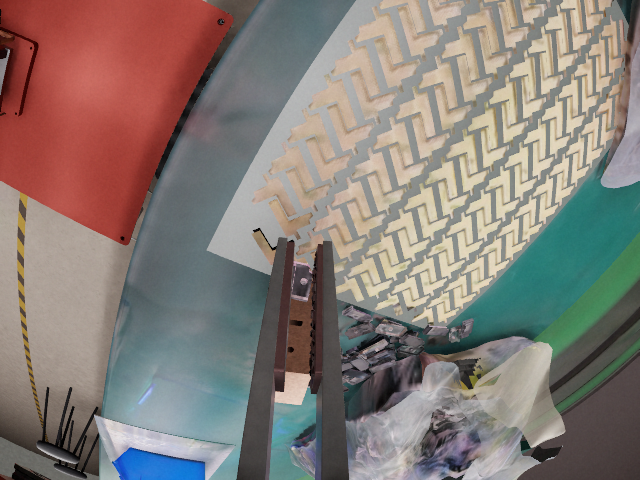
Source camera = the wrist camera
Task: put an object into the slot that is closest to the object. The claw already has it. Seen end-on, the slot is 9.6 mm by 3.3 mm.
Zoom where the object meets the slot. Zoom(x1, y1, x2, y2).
zoom(240, 240, 350, 350)
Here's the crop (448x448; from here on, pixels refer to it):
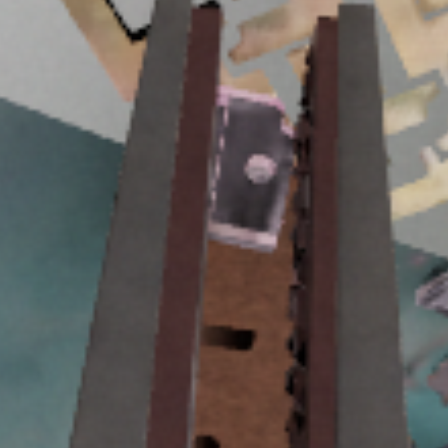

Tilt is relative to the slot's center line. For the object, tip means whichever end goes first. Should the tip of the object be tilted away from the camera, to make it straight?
No

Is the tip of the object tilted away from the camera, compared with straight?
Yes

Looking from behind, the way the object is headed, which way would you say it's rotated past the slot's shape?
Clockwise.

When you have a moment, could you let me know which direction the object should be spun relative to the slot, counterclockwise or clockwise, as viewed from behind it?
Counterclockwise

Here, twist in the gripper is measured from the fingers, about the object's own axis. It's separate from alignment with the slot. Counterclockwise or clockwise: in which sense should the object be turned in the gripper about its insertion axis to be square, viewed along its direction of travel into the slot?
Counterclockwise

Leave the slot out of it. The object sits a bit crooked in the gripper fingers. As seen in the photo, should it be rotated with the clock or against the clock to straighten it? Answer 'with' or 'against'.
against

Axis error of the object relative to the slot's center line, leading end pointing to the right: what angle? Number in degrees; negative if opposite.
+1

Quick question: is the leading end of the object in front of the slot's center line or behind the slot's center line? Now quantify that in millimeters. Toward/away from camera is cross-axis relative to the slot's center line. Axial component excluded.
2.1 mm behind

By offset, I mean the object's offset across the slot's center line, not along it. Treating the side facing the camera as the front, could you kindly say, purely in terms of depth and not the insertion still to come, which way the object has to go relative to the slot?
Toward the front

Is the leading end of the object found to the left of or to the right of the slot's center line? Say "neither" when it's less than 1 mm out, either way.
neither

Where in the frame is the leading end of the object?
(236, 236)

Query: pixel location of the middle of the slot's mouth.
(214, 335)

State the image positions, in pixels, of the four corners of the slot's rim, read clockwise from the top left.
(175, 319), (255, 330), (253, 352), (172, 340)

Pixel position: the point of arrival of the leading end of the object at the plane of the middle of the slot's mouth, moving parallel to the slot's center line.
(218, 323)

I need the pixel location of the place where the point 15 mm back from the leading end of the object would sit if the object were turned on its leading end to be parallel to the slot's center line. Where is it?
(257, 138)
